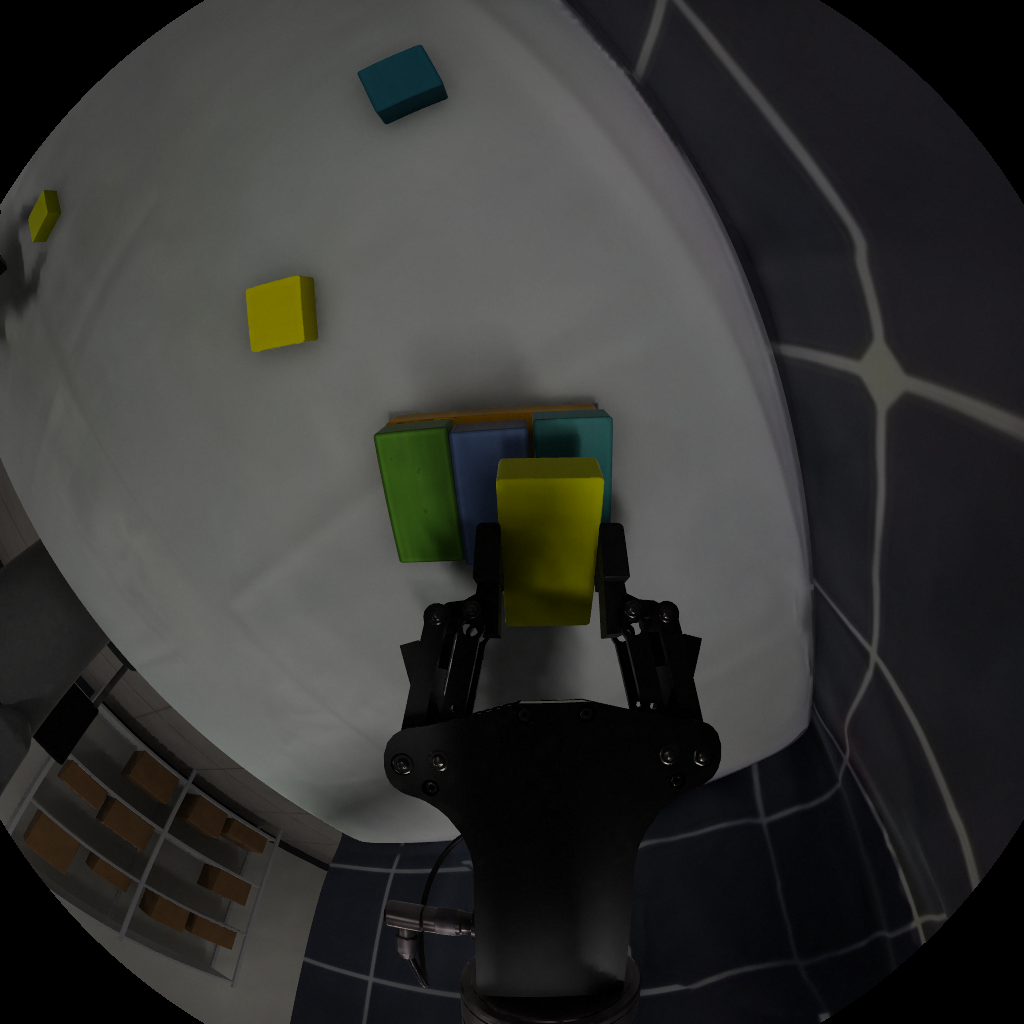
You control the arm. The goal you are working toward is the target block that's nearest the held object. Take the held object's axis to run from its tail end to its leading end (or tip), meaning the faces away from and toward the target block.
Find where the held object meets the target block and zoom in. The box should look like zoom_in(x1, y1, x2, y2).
zoom_in(340, 350, 680, 690)
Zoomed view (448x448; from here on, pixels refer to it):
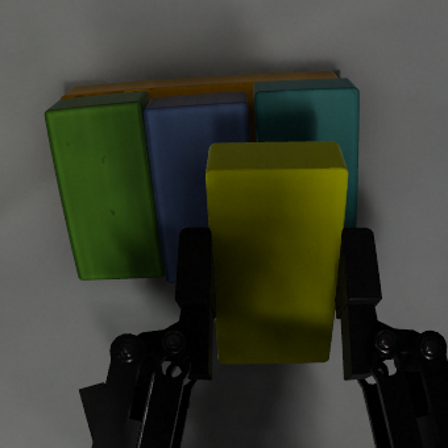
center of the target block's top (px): (203, 200)
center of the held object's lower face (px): (273, 246)
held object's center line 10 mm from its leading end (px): (275, 270)
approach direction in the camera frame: [0.02, -0.43, 0.90]
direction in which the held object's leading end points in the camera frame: [0.03, -0.53, 0.85]
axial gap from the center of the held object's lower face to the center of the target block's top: 28 mm
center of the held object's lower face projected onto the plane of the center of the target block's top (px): (268, 201)
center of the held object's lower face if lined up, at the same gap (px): (197, 244)
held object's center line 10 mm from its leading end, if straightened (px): (276, 266)

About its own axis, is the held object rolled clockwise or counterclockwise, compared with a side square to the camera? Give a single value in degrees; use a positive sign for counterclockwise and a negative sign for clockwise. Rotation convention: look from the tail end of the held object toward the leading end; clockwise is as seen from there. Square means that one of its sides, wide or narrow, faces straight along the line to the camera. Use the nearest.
-3.7

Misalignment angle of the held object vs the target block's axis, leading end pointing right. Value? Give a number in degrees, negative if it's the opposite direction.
+0.9

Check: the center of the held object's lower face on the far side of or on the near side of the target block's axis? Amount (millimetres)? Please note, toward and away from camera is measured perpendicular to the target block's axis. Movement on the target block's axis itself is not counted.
0 mm

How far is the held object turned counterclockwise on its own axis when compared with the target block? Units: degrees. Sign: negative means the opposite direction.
-1.9

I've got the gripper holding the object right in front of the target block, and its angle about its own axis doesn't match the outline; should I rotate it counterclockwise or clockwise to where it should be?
Rotate it 1.9° counterclockwise.

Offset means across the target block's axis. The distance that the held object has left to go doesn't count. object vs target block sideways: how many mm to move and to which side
20 mm, left

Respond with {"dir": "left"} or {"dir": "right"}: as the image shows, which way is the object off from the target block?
{"dir": "right"}

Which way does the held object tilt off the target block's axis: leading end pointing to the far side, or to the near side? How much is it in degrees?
6.3 degrees to the near side

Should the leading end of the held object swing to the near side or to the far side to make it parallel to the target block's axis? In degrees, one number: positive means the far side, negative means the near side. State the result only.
+6.3
